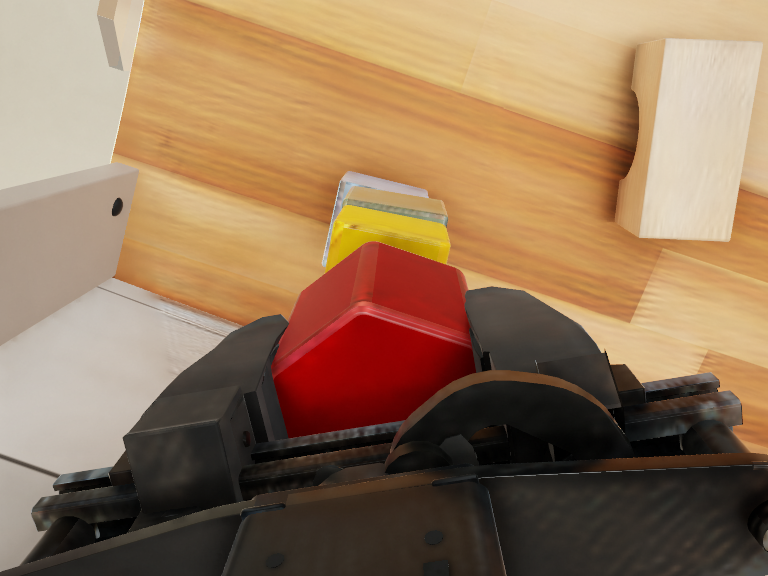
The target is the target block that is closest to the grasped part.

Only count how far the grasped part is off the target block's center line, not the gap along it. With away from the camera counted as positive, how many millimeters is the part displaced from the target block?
4 mm
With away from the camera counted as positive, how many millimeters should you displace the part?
-4 mm
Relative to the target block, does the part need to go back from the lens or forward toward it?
Forward toward the lens, 4 mm.
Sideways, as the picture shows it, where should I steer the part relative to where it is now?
Further left
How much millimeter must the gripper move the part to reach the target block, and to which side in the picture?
3 mm to the left
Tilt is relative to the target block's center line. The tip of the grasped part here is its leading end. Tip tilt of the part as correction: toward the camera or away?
As correction, the tip should be tilted 3.3° away from the camera.
